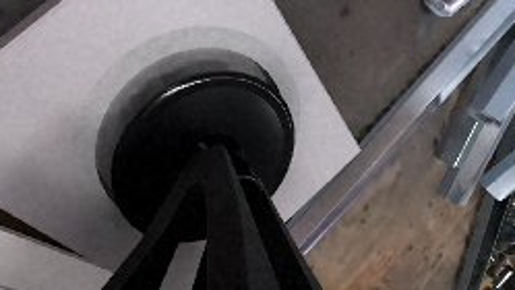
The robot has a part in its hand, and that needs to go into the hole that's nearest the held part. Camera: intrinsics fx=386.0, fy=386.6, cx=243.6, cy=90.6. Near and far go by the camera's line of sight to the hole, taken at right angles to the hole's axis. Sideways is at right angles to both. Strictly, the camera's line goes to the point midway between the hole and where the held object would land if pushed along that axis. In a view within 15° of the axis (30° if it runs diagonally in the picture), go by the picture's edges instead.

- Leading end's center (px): [209, 159]
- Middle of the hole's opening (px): [200, 143]
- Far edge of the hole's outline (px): [241, 201]
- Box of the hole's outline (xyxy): [95, 47, 284, 226]
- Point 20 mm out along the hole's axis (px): [219, 170]
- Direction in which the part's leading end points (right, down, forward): [-0.43, -0.37, 0.82]
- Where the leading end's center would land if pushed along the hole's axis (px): [209, 158]
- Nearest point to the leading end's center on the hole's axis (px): [200, 144]
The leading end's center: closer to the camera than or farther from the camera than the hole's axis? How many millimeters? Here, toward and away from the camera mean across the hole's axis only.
8.5 mm farther
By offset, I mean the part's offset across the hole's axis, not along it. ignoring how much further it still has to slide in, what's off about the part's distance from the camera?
it's too far
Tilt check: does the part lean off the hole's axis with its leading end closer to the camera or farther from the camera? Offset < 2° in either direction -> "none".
none
